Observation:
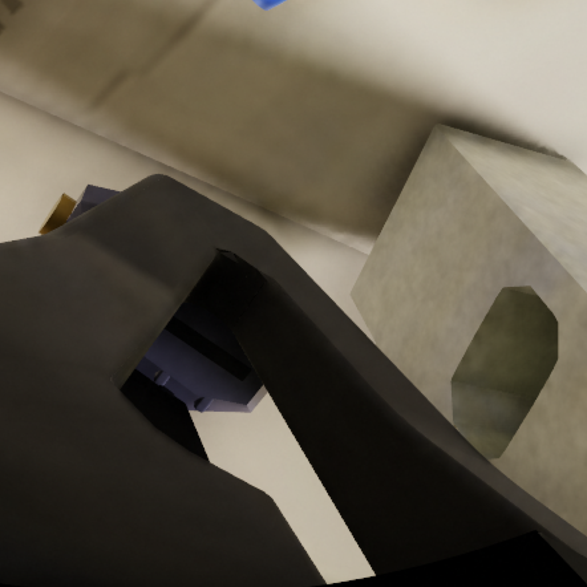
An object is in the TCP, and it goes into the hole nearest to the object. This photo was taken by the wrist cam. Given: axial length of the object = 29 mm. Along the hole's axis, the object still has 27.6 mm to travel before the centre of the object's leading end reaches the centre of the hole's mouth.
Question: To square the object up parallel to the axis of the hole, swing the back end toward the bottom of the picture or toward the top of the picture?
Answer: Down
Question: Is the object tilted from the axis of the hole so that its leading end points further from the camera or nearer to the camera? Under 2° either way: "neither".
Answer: Nearer
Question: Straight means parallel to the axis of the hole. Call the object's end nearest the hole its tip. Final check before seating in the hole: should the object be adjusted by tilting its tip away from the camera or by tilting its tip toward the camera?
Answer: It should be adjusted by tilting its tip 7° away from the camera.
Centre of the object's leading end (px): (278, 367)
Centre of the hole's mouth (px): (501, 370)
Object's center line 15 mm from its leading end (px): (159, 286)
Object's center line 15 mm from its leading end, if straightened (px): (145, 339)
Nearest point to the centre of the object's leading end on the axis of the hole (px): (283, 322)
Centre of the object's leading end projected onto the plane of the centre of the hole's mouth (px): (499, 413)
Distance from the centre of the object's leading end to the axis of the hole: 4 mm
